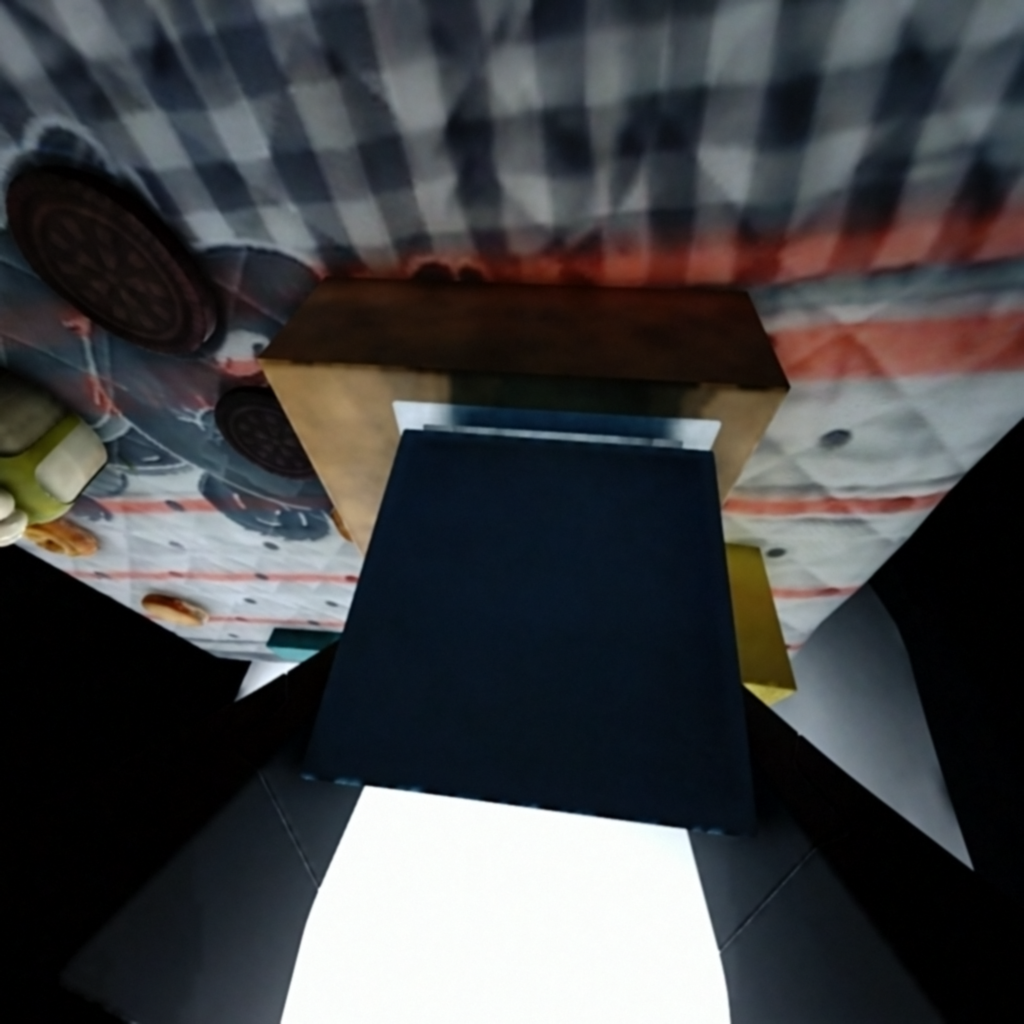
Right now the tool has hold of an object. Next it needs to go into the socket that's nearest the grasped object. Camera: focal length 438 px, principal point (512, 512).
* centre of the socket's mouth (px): (543, 514)
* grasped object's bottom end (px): (546, 512)
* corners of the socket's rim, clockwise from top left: (418, 423), (685, 440), (631, 578), (450, 561)
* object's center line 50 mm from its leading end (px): (526, 731)
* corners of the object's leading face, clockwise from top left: (398, 425), (717, 448), (642, 568), (447, 549)
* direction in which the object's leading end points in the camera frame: [0.12, -0.87, 0.47]
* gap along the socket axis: 9 mm
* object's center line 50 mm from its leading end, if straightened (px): (528, 725)
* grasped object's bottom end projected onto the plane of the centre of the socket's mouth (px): (548, 486)
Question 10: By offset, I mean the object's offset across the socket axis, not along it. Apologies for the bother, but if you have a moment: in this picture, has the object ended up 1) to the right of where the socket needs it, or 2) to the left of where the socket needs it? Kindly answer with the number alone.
1
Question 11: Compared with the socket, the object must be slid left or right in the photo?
Left
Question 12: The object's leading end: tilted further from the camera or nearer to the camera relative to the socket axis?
nearer
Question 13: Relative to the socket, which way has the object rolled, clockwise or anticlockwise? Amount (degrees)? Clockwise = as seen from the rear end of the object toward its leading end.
0°
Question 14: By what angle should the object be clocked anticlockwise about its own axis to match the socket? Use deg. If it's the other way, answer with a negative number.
0
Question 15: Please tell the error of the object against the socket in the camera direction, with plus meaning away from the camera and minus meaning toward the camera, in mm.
-12 mm
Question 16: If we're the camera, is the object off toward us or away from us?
toward us
